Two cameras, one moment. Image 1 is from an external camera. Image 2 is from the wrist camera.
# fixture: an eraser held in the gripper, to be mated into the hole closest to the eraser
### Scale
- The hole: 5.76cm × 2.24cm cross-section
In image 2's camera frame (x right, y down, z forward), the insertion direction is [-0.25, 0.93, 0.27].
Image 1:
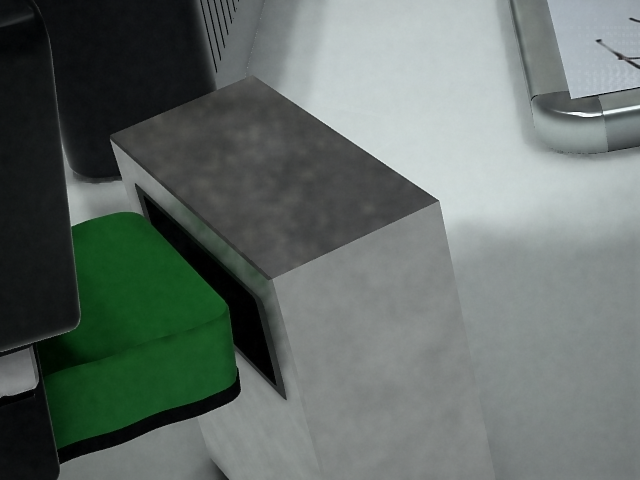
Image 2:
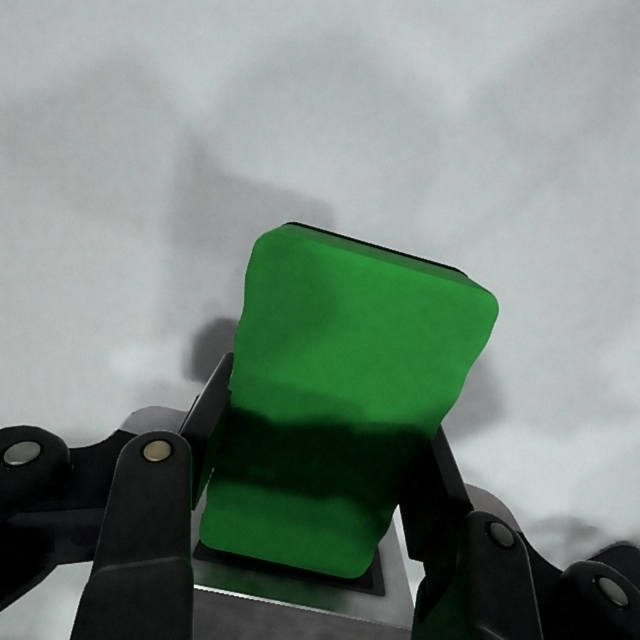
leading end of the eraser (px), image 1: (191,297)
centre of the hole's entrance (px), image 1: (207,287)
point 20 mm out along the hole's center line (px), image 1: (121,327)
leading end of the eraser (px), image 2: (283,535)
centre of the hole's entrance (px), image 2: (293,542)
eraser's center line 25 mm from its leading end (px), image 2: (301,485)
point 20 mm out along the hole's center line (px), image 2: (307,499)
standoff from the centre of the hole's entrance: 5.2 mm
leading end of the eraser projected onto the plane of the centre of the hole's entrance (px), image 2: (280,546)
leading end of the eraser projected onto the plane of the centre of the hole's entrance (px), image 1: (214,286)

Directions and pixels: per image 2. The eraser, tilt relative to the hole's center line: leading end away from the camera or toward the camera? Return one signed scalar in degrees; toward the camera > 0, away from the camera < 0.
-6

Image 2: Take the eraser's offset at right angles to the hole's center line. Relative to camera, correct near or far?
Far

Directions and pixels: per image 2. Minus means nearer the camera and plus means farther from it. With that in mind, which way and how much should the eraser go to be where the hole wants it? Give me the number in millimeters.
+3.1 mm

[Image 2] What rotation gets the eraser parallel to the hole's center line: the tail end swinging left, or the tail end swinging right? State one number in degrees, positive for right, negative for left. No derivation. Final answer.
-2
